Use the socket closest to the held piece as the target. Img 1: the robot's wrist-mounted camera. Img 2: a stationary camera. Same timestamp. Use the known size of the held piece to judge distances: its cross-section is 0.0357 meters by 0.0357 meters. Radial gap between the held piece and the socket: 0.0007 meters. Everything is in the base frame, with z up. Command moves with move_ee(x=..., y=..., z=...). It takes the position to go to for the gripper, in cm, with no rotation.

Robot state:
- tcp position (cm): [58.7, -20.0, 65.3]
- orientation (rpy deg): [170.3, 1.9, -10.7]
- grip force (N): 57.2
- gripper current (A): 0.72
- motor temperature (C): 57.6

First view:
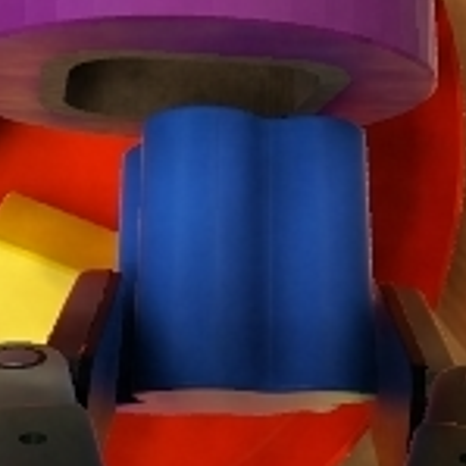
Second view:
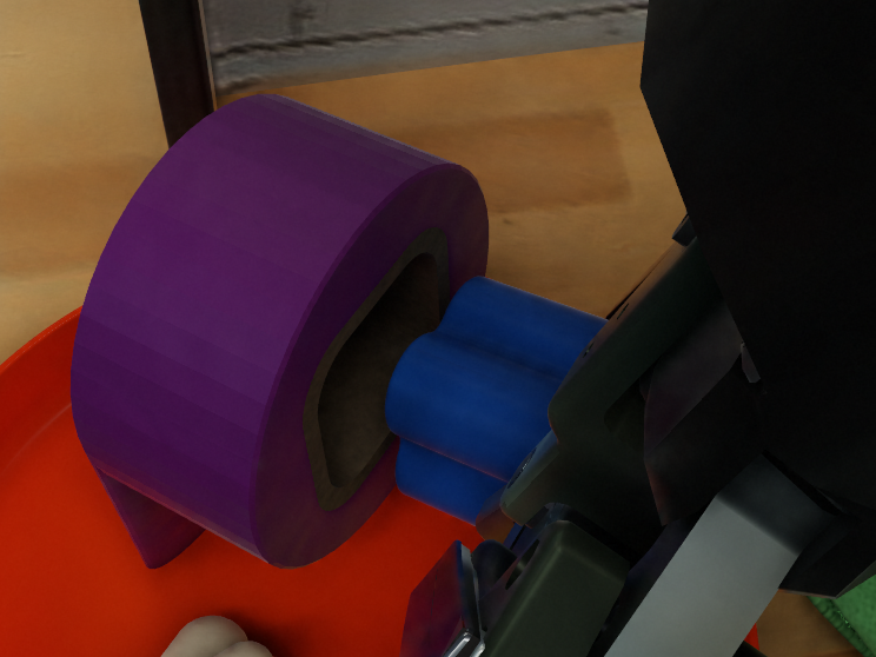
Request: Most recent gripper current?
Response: 0.72 A
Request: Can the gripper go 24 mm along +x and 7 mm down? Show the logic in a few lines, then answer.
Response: Now at [58.7, -20.0, 65.3]
Move by [2.4, 0.0, -0.7]
x: 58.7 + 2.4 = 61.1
y: -20.0 + 0.0 = -20.0
z: 65.3 - 0.7 = 64.6
Answer: move_ee(x=61.1, y=-20.0, z=64.6)
